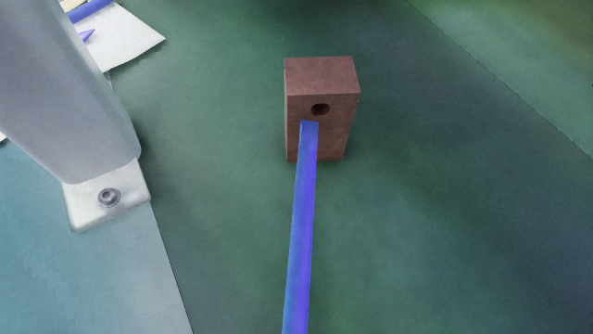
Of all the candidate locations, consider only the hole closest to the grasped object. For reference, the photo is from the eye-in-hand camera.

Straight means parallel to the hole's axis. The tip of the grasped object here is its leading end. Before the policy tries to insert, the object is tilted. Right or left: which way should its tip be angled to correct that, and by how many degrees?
Left, 8 degrees

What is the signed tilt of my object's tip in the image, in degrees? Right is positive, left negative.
8°
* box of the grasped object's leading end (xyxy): [300, 119, 318, 123]
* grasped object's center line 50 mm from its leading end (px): [302, 220]
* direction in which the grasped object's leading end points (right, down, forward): [0.08, -0.85, 0.52]
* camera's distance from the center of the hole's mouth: 15.7 cm
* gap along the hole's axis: 7.0 mm
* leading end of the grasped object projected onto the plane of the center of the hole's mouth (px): [308, 109]
